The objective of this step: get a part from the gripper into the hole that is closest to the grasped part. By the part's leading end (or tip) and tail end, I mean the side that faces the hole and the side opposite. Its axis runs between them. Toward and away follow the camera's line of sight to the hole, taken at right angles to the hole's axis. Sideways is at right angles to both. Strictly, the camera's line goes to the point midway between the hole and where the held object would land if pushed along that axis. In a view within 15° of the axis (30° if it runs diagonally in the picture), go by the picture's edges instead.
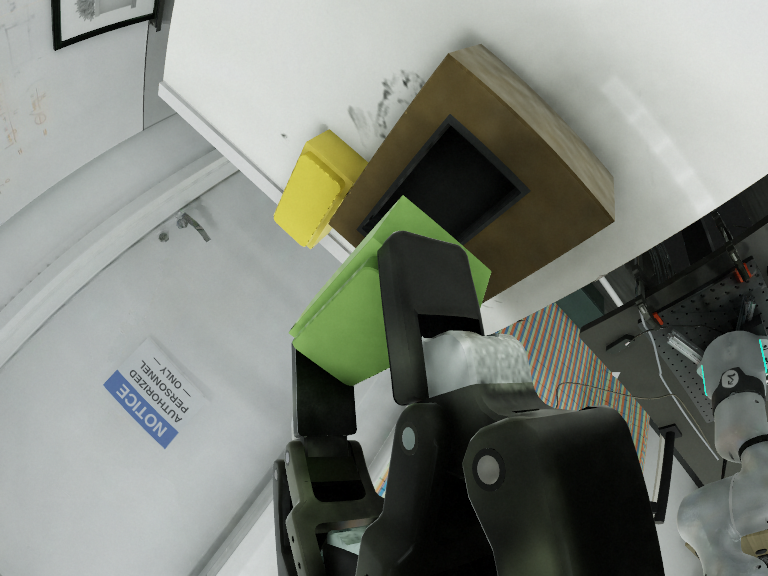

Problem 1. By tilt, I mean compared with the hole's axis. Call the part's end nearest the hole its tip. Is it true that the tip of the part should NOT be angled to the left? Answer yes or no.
yes

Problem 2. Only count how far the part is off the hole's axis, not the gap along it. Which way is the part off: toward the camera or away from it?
Away from the camera, 7.3 mm.

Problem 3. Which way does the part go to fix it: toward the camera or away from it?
Toward the camera, 7.3 mm.
